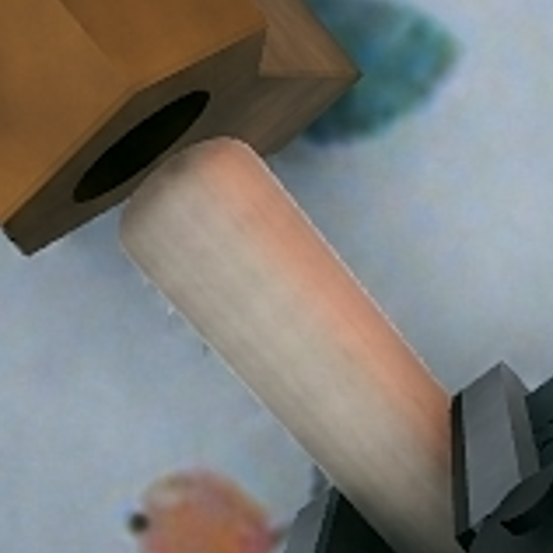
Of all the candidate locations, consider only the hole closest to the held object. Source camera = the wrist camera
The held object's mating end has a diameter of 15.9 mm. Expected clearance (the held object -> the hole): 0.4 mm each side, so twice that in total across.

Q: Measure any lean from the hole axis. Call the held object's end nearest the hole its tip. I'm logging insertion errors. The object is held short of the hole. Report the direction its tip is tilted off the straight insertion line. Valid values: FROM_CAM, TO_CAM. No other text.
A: TO_CAM
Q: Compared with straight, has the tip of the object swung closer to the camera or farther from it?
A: closer
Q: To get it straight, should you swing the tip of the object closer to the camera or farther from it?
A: farther
